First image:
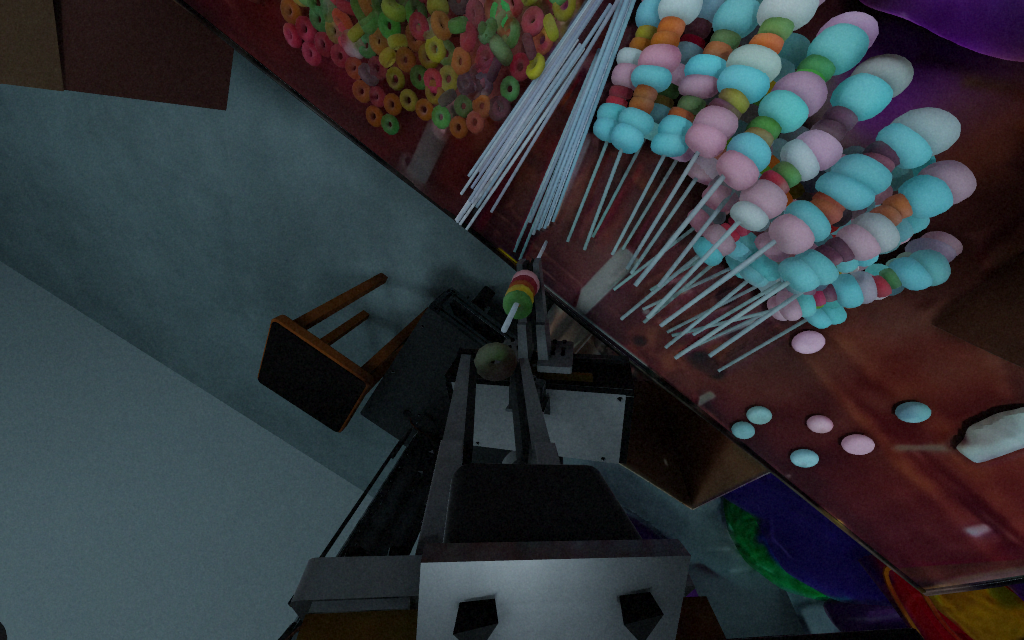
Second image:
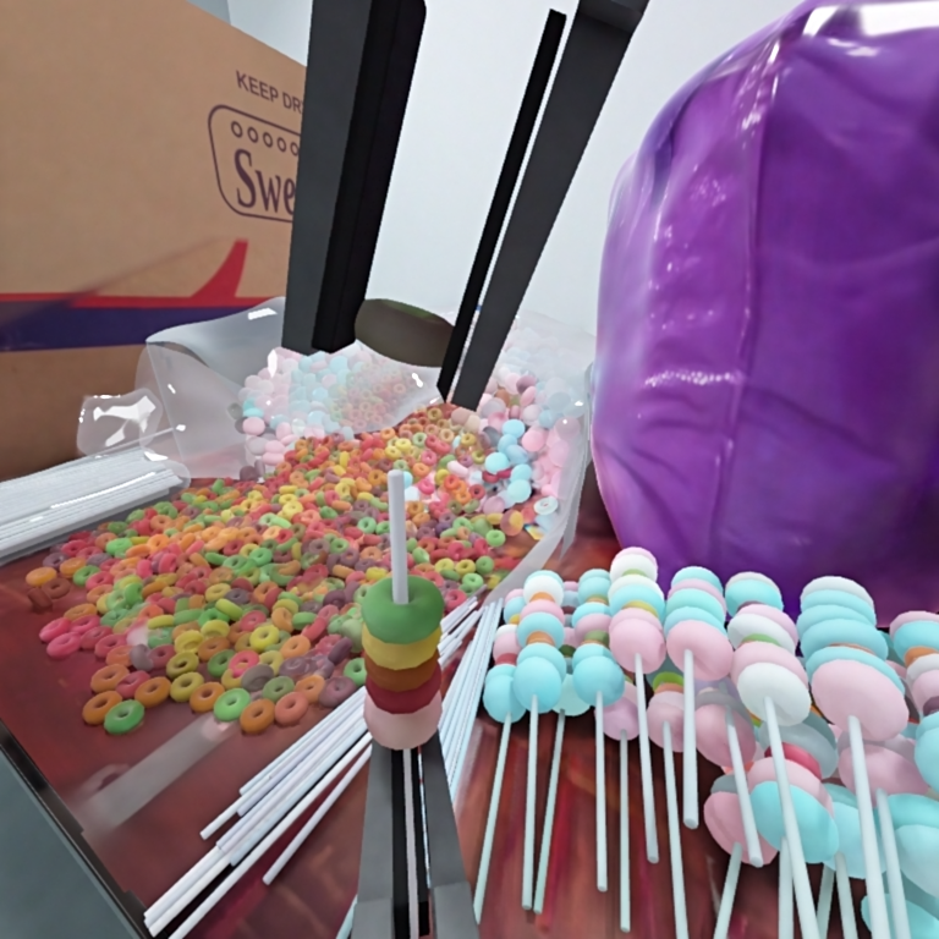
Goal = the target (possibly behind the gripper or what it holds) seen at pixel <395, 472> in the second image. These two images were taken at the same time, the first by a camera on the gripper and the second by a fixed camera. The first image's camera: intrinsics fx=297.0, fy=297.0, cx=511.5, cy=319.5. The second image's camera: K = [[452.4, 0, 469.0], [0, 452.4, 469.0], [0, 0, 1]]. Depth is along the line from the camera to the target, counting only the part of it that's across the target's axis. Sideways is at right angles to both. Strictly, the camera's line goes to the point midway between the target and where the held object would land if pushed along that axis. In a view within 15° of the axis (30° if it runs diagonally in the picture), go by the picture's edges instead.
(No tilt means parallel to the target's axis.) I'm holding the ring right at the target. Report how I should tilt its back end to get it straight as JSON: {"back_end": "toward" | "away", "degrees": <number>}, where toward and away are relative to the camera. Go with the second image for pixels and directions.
{"back_end": "away", "degrees": 5}
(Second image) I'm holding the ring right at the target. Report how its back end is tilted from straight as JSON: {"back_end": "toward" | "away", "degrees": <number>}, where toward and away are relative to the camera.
{"back_end": "toward", "degrees": 5}
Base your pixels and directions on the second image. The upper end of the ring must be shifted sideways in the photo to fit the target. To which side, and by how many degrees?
Left, 17°
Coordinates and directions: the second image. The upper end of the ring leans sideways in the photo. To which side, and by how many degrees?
Right, 17°
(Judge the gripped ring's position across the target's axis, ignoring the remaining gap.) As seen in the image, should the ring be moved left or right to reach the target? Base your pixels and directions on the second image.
Left
